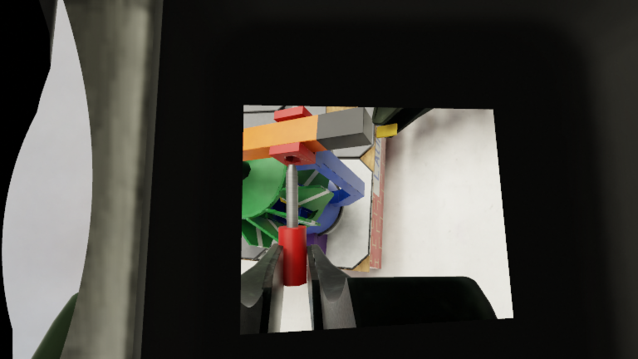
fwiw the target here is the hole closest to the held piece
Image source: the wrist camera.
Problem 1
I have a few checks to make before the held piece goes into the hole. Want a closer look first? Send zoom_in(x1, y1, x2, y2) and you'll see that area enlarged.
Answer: zoom_in(240, 140, 340, 240)
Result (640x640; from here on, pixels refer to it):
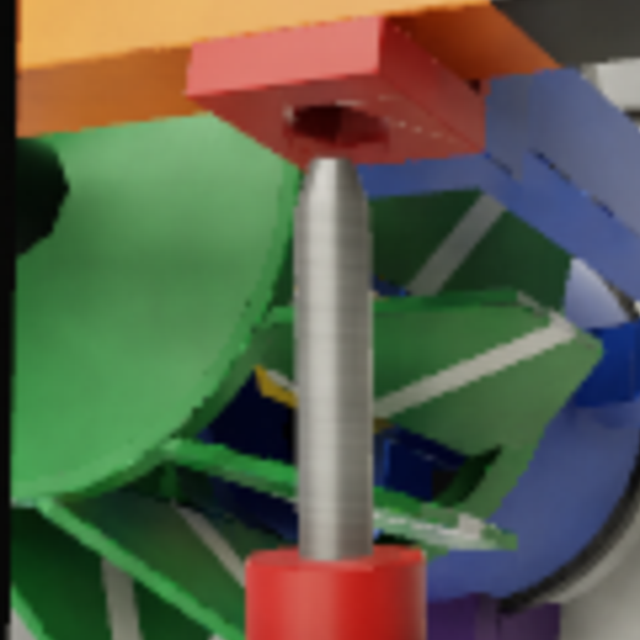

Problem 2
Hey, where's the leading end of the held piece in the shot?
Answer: [331, 158]

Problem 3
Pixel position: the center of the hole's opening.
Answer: [336, 125]

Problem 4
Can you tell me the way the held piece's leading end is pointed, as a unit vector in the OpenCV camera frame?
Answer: [-0.01, -1.00, 0.03]

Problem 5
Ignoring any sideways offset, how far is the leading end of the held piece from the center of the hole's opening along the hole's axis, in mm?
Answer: 3.9 mm

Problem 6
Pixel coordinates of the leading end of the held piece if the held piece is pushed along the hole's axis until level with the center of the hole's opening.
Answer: [336, 113]

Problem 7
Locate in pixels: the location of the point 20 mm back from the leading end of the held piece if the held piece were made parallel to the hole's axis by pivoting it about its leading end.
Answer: [306, 399]

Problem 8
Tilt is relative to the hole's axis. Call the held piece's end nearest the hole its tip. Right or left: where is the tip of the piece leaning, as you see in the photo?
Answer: left

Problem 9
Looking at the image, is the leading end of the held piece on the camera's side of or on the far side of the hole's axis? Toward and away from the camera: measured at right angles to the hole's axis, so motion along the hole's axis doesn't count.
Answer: Camera's side

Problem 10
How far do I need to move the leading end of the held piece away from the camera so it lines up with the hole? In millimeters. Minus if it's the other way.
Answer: +2.8

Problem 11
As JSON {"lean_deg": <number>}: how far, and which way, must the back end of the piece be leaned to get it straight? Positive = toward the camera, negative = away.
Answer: {"lean_deg": 15.2}
